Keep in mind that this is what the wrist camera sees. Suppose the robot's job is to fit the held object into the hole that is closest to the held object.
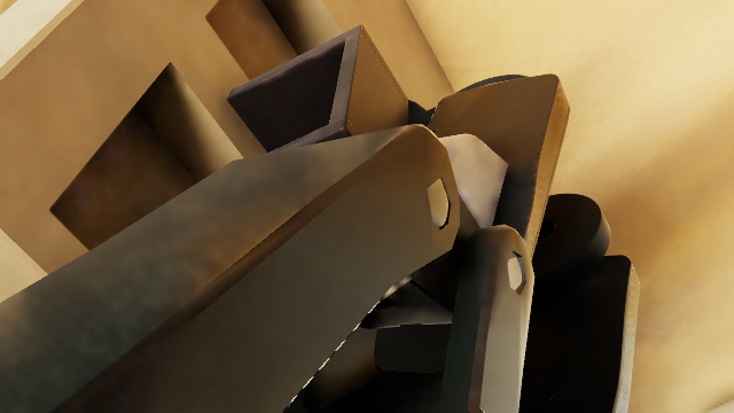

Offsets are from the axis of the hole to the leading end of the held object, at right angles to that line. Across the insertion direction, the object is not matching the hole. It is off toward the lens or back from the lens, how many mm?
Back from the lens, 15 mm.

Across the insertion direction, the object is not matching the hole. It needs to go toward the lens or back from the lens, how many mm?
Toward the lens, 15 mm.

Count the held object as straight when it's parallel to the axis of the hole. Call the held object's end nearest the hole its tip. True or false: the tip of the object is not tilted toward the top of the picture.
True

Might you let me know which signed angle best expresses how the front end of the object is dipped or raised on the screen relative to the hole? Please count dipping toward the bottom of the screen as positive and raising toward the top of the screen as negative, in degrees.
+11°

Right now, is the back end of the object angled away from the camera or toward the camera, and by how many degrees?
Away from the camera, 10 degrees

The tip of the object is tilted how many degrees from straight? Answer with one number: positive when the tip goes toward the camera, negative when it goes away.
+10°

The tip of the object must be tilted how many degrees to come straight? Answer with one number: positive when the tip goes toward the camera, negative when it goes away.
-10°
